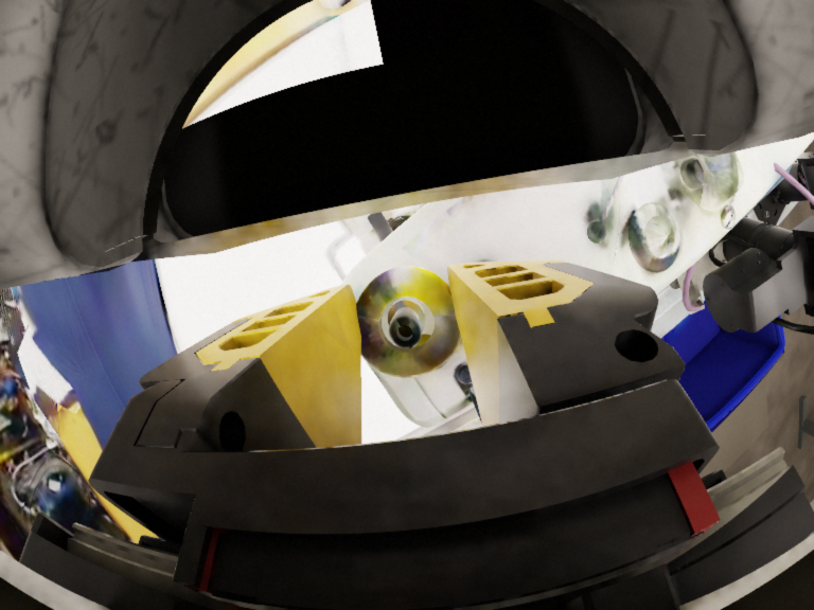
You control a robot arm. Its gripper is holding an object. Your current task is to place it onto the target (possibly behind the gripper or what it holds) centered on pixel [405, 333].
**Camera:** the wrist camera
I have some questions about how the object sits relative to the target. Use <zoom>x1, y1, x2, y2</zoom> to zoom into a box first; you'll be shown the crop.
<zoom>330, 230, 490, 390</zoom>
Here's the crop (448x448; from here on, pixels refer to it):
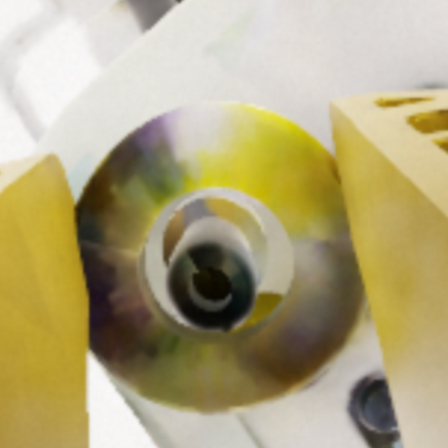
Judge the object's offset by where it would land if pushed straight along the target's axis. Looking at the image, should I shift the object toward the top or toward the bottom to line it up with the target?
Shift it toward the bottom of the image.
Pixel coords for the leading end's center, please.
[215, 257]
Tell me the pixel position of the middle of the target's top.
[211, 289]
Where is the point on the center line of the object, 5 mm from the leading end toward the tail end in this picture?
[213, 266]
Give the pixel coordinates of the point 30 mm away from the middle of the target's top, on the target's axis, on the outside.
[200, 358]
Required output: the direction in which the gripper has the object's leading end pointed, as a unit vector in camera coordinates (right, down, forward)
[0.05, -0.16, 0.99]
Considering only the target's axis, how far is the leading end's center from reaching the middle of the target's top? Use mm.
Unclear when looking along the axis: about 0 to 13 mm. A side view would help.
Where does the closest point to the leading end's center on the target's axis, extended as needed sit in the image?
[210, 292]
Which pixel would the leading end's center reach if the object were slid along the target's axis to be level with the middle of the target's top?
[215, 254]
